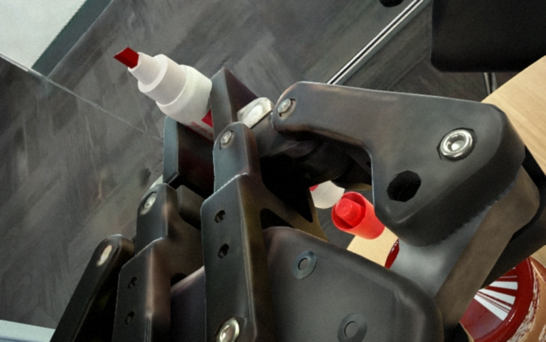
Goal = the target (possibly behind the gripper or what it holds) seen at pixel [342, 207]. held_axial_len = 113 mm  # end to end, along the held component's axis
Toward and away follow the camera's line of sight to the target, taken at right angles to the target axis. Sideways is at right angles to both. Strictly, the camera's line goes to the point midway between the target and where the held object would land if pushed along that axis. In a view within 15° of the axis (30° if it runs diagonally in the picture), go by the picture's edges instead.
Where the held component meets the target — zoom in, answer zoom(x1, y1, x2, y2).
zoom(280, 150, 380, 250)
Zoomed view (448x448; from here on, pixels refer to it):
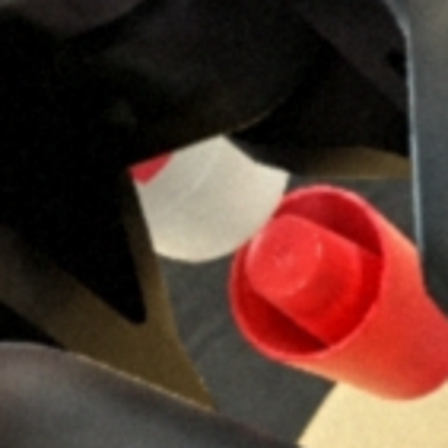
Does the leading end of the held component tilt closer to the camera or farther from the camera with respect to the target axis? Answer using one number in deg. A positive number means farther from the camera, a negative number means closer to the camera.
+1
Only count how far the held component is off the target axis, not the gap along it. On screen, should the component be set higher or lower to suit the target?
lower
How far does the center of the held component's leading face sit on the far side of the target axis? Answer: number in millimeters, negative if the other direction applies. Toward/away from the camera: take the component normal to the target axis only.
+2
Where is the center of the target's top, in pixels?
[280, 256]
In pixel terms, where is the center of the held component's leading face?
[211, 175]
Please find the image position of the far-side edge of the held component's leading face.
[151, 136]
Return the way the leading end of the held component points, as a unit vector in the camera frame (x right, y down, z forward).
[0.60, 0.37, 0.71]
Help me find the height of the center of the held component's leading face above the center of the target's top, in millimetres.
14
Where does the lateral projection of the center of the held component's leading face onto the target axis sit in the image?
[205, 208]
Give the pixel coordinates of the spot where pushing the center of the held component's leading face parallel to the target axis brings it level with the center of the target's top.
[286, 224]
